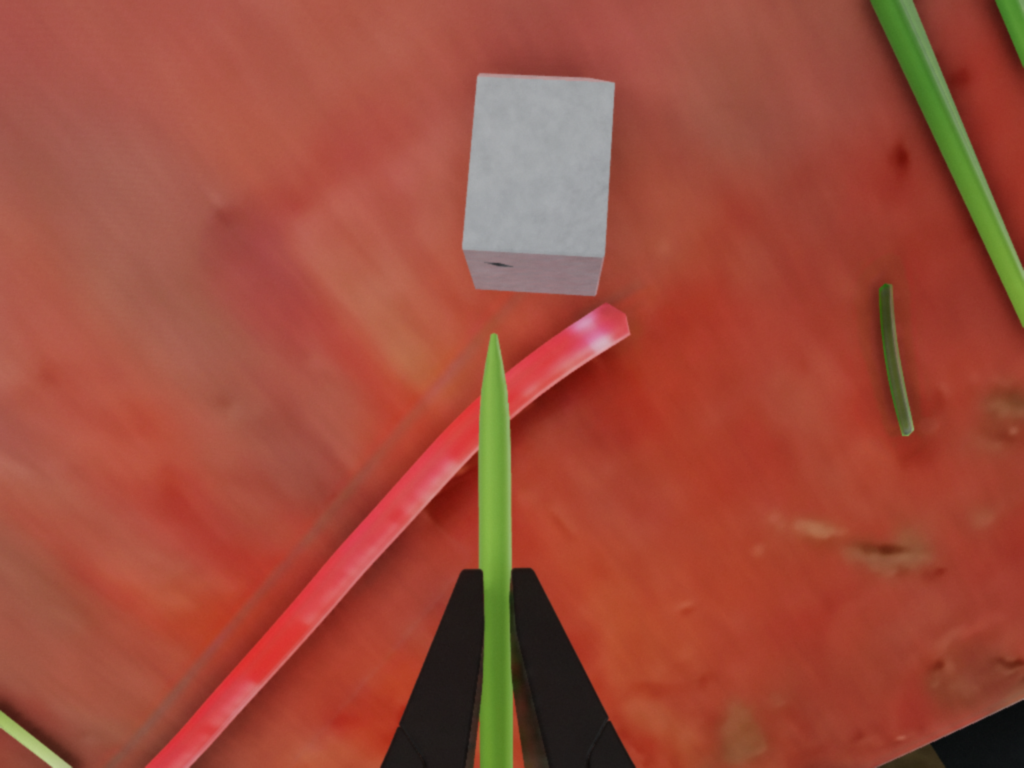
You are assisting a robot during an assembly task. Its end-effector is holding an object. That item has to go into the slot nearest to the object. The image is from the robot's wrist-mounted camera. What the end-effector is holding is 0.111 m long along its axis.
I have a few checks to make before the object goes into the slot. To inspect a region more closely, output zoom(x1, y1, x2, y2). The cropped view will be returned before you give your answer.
zoom(330, 170, 650, 490)
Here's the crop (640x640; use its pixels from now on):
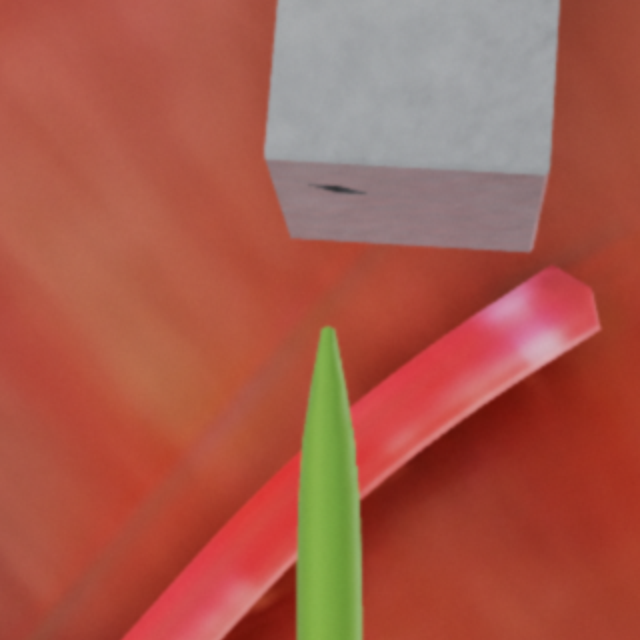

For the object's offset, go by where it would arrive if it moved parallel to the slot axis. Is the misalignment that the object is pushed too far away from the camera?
No

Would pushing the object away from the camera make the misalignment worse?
No

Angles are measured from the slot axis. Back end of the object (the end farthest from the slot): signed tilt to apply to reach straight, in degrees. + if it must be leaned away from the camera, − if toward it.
2°

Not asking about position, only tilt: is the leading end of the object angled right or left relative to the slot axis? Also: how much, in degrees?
5° left

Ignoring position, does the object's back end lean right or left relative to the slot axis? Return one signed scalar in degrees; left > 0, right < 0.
-5

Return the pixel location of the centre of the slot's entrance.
[339, 189]

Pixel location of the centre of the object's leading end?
[328, 326]

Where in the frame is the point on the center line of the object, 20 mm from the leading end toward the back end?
[329, 516]

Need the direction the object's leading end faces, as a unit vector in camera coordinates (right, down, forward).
[-0.01, -0.98, 0.20]

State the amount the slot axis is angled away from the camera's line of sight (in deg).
72

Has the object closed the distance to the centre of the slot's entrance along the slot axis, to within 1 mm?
no

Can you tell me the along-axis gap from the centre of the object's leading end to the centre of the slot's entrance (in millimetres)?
15.7

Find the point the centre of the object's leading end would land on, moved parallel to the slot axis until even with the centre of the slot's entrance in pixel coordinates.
[339, 182]

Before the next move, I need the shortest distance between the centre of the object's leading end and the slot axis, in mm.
2.4
